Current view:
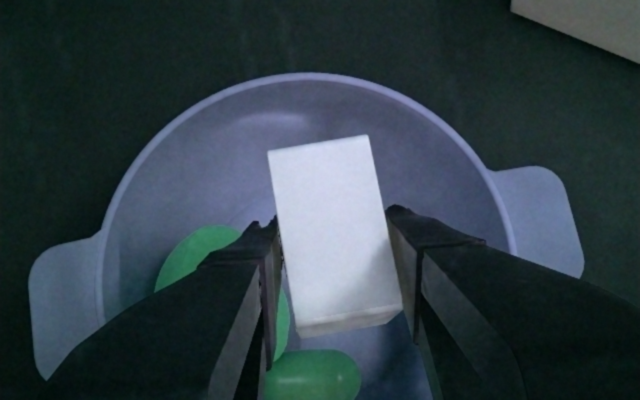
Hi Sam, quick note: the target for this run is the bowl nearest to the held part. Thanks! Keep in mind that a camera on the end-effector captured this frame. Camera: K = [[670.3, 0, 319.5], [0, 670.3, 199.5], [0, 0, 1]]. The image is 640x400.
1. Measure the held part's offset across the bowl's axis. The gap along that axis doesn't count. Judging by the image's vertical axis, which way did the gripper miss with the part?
Down
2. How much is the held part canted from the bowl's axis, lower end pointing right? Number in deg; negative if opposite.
0
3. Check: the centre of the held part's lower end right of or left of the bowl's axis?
right
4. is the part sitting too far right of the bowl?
yes
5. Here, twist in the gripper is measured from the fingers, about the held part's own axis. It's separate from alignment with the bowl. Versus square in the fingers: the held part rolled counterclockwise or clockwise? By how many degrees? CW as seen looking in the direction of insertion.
7° counterclockwise
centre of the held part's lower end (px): (330, 258)
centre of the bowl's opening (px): (307, 265)
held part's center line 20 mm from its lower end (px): (331, 242)
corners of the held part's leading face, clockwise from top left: (276, 196), (358, 182), (386, 324), (300, 339)
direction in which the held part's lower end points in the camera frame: [0.00, 0.26, 0.97]
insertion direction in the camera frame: [-0.01, 0.26, 0.97]
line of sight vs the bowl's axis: 9°
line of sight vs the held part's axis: 10°
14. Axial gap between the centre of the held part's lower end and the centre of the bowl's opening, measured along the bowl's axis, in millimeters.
Can't tell exactly when looking along the axis: probably 8 to 27 mm. A look from the side would settle it.
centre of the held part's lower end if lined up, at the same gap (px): (306, 252)
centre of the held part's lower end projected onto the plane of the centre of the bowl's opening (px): (328, 271)
